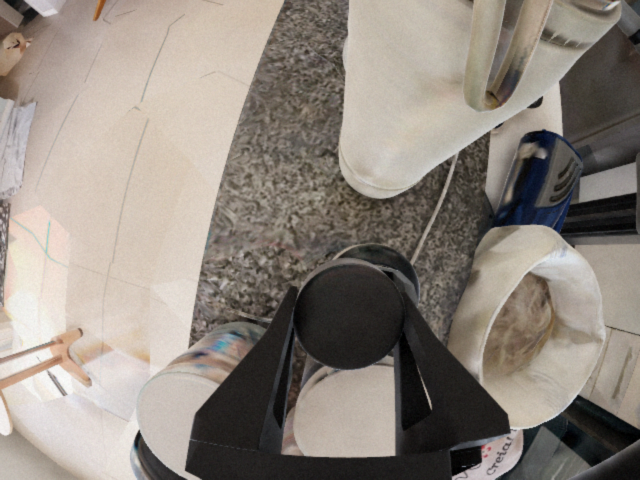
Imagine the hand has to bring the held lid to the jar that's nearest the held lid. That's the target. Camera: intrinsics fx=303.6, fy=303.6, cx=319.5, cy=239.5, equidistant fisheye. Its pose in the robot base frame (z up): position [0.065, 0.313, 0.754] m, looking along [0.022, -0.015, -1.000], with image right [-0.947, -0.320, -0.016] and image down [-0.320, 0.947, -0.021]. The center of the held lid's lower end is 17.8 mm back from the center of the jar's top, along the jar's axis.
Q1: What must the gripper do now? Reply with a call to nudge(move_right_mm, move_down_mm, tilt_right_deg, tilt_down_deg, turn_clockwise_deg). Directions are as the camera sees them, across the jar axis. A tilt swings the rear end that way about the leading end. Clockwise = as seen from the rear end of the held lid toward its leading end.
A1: nudge(19.9, 3.2, -1, -5, 0)
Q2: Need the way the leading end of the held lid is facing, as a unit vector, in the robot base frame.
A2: [0.05, -0.08, -1.00]
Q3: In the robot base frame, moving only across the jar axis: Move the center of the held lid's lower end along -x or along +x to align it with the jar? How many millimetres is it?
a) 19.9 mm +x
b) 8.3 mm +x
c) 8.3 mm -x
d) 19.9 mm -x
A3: d
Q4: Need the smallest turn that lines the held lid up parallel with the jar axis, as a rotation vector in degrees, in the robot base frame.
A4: [5, 3, 0]
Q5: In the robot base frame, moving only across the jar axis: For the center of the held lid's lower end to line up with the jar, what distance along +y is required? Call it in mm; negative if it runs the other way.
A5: -3.3
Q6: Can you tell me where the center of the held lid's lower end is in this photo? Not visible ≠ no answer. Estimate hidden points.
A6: (346, 307)
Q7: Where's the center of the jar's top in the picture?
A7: (381, 305)
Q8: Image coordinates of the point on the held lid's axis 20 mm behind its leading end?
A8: (350, 321)
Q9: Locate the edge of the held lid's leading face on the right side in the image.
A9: (395, 305)
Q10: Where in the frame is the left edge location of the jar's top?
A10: (343, 306)
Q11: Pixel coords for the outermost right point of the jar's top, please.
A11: (418, 304)
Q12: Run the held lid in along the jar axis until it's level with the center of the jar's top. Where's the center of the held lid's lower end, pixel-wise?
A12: (344, 300)
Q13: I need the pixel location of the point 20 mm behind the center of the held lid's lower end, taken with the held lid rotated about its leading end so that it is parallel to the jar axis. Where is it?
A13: (350, 316)
